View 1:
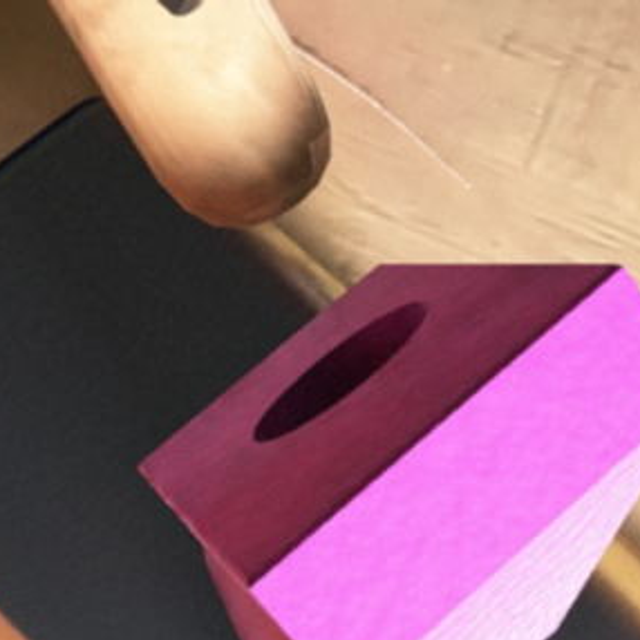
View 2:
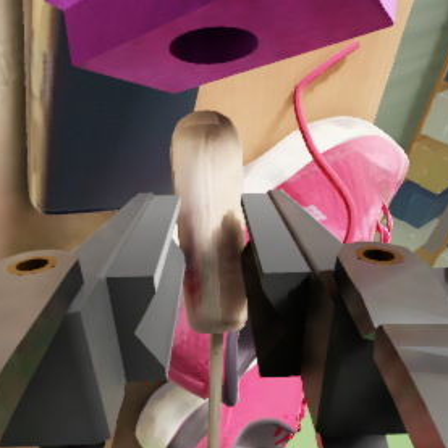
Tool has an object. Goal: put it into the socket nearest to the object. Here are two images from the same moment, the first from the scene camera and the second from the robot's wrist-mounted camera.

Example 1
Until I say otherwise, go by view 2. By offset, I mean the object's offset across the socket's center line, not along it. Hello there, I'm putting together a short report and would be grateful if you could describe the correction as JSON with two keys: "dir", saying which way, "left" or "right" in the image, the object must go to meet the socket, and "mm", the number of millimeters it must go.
{"dir": "right", "mm": 4.5}
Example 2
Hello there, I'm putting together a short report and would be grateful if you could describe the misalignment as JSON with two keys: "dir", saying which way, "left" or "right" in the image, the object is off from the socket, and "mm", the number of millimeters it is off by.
{"dir": "left", "mm": 4.5}
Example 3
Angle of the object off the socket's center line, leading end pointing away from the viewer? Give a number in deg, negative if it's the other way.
7
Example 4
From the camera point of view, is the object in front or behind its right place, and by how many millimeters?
In front, 5.5 mm
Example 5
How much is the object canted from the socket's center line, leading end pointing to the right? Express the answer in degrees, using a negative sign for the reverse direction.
0
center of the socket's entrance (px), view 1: [339, 370]
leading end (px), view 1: [284, 208]
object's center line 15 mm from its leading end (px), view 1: [218, 100]
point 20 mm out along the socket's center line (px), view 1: [239, 244]
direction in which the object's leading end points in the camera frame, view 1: [0.49, 0.81, 0.33]
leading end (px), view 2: [203, 114]
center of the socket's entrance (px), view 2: [213, 47]
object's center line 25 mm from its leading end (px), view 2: [209, 197]
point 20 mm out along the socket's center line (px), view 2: [218, 117]
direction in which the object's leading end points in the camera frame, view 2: [-0.06, -0.99, -0.13]
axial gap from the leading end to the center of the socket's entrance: 20.0 mm
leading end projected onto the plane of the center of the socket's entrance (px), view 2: [198, 41]
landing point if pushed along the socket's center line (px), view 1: [381, 334]
